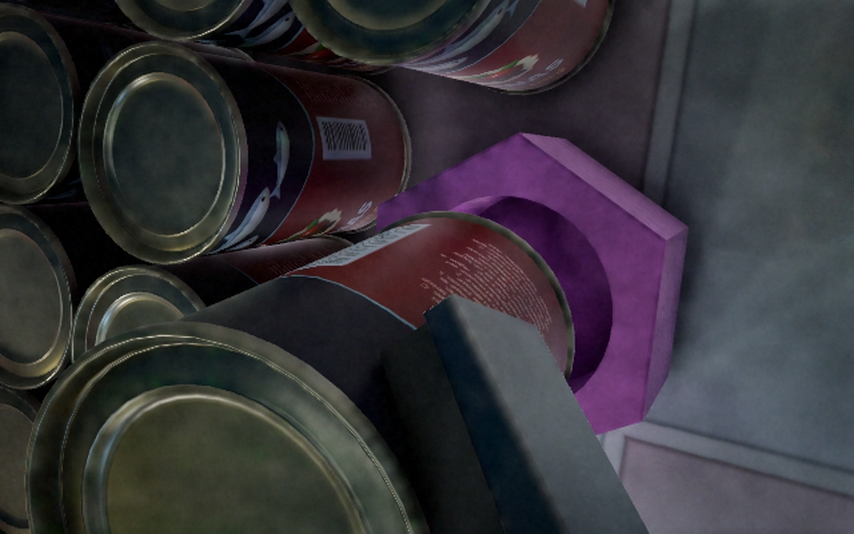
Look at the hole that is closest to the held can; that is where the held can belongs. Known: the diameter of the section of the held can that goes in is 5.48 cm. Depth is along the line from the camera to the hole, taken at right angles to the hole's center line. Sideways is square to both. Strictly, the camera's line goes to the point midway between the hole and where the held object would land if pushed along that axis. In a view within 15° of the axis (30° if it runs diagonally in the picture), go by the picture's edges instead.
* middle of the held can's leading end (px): (450, 333)
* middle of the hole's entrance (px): (501, 306)
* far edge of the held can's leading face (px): (355, 380)
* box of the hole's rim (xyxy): [402, 195, 612, 414]
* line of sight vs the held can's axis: 26 deg
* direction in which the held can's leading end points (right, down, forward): [0.35, -0.21, 0.91]
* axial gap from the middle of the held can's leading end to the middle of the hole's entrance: 32.9 mm
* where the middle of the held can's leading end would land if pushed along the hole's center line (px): (501, 308)
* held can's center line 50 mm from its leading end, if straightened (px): (326, 394)

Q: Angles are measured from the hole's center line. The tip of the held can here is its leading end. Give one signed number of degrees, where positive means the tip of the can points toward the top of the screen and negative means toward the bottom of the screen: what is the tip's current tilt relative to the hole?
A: 7

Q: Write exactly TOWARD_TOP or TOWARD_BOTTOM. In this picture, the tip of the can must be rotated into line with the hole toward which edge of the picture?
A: TOWARD_BOTTOM

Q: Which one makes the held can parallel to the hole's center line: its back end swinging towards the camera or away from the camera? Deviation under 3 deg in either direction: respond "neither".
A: neither
